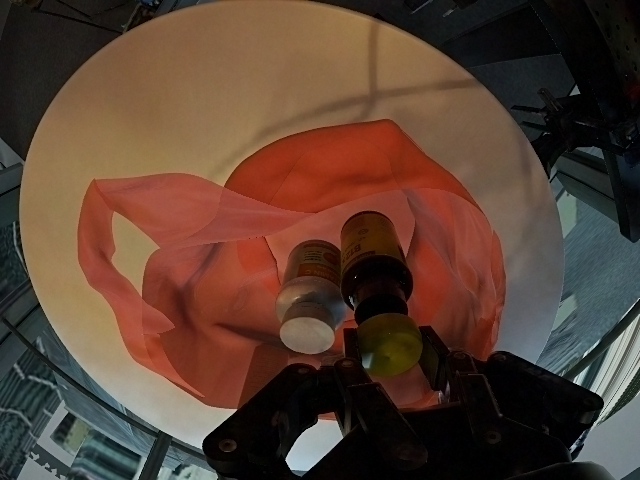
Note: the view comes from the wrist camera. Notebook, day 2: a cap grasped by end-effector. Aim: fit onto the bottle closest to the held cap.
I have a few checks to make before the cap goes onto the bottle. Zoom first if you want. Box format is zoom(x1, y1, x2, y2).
zoom(330, 260, 440, 370)
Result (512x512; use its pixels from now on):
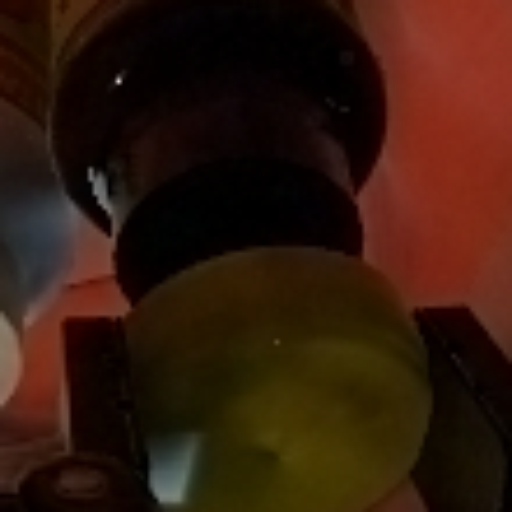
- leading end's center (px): (258, 364)
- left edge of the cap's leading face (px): (102, 394)
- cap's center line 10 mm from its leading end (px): (271, 423)
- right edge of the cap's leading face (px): (413, 330)

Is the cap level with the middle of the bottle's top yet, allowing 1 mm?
no
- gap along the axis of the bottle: 1.30 cm
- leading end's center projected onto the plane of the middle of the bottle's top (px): (248, 293)
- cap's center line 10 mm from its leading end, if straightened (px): (267, 424)

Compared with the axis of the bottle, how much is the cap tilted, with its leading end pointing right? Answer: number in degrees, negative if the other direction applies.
-3

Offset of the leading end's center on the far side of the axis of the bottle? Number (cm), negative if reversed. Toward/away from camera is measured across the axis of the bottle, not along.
0.72
